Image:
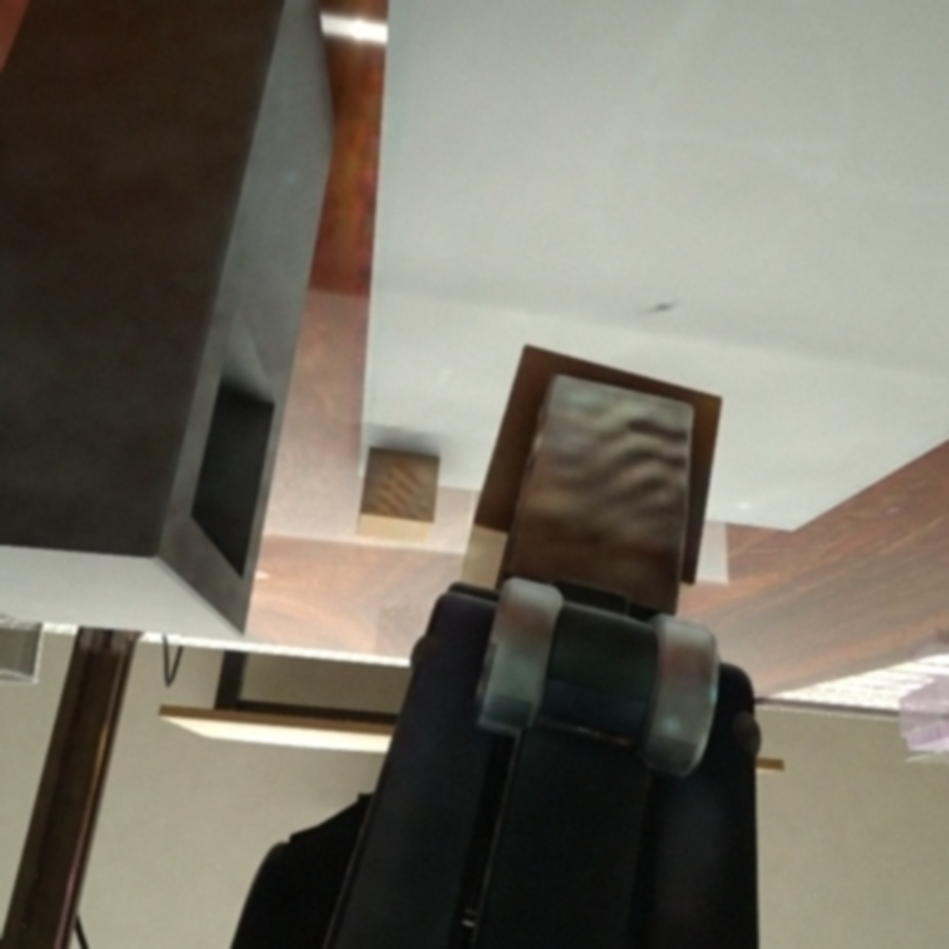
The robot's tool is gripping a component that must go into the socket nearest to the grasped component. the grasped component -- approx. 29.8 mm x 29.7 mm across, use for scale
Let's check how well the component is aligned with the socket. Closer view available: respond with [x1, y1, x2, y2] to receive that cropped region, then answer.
[90, 220, 550, 680]
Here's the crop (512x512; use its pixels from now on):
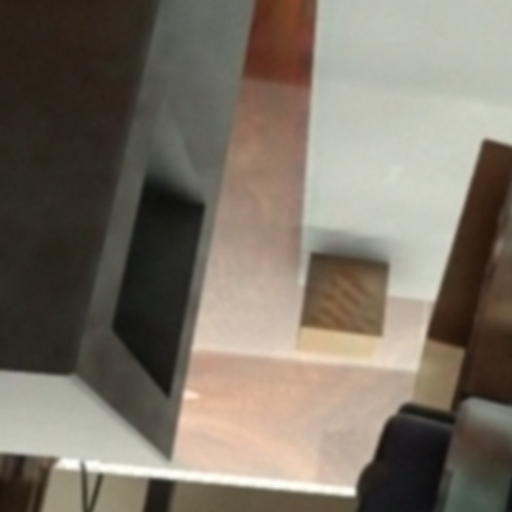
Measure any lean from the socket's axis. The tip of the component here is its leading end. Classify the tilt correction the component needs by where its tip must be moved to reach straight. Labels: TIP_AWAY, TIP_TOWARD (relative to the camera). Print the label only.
TIP_TOWARD
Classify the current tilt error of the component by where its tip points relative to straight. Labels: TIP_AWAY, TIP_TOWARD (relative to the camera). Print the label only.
TIP_AWAY
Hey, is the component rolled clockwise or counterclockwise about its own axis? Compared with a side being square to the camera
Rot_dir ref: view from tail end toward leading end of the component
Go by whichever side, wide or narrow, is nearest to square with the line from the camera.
clockwise
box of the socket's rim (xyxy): [110, 89, 206, 400]
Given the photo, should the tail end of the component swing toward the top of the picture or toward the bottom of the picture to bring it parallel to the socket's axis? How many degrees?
up, 10°
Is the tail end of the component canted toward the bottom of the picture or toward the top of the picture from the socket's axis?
down
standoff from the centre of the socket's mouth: 38 mm
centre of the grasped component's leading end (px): (444, 282)
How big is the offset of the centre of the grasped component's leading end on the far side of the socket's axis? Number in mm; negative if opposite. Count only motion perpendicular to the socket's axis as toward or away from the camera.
2
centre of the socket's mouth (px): (166, 256)
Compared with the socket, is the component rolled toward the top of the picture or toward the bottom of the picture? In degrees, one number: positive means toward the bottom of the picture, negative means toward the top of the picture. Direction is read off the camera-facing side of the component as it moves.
-4
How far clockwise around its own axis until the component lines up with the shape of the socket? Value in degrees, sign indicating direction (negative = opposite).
-4
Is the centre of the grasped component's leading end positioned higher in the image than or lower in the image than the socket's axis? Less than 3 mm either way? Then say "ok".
ok
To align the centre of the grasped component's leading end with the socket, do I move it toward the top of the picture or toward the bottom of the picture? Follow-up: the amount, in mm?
0 mm
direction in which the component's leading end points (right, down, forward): [-0.96, -0.27, 0.04]
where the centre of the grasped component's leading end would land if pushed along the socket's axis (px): (169, 257)
